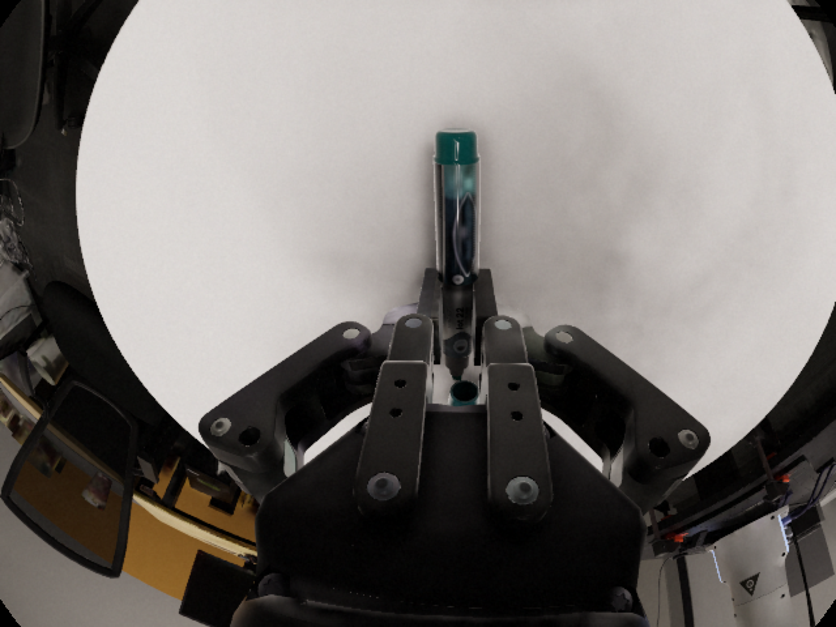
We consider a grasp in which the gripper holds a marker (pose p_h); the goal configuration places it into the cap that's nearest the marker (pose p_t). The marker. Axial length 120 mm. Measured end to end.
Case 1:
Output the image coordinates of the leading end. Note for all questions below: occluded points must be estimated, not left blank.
(458, 378)
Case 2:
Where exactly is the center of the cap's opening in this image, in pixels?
(464, 391)
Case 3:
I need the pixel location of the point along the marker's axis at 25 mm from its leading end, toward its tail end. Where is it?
(458, 344)
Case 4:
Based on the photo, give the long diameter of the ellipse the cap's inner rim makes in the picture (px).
25
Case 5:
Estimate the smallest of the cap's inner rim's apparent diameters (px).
19
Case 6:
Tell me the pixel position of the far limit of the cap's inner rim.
(465, 381)
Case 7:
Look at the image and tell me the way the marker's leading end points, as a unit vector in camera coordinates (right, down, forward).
[0.06, 0.77, 0.63]
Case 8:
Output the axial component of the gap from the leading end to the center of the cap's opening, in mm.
12
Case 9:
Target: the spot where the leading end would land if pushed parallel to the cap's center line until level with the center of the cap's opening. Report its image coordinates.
(457, 393)
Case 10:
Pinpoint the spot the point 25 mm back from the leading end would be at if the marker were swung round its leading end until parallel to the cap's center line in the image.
(459, 343)
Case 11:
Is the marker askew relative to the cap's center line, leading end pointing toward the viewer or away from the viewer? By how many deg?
1° away
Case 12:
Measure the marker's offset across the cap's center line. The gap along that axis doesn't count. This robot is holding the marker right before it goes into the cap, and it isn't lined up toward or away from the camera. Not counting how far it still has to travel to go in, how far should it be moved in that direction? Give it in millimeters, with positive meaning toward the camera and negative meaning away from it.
-2 mm
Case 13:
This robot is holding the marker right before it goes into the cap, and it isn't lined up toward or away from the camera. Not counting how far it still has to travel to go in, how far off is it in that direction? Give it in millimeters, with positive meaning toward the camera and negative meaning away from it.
+2 mm
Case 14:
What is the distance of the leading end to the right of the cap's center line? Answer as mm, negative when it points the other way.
-4
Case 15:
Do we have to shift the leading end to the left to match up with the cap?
No
